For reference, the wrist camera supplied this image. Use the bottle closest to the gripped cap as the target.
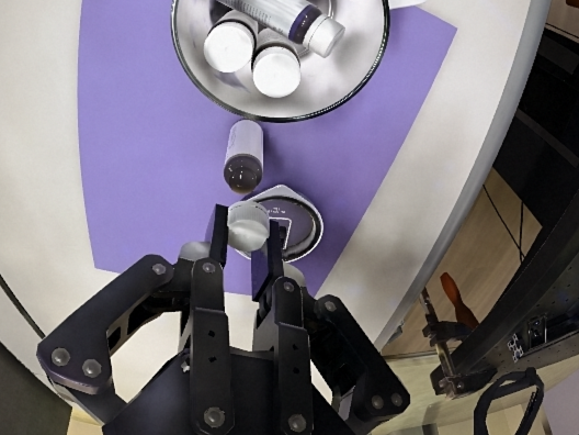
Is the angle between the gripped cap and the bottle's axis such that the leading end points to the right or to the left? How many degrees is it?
0°

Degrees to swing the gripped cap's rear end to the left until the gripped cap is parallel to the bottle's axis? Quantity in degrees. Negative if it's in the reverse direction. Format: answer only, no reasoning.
0

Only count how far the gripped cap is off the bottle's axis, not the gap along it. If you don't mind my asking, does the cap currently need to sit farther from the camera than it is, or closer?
farther

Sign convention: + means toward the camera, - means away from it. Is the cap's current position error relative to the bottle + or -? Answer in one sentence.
The error is +.
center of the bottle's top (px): (242, 183)
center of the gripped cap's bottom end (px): (246, 217)
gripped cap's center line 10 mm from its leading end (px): (246, 231)
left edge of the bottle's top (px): (228, 182)
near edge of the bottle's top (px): (243, 171)
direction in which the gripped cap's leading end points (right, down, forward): [-0.04, -0.68, 0.73]
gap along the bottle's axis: 35 mm
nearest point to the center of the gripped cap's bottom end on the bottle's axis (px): (239, 224)
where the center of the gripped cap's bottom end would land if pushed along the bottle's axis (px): (248, 177)
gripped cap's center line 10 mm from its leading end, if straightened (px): (246, 231)
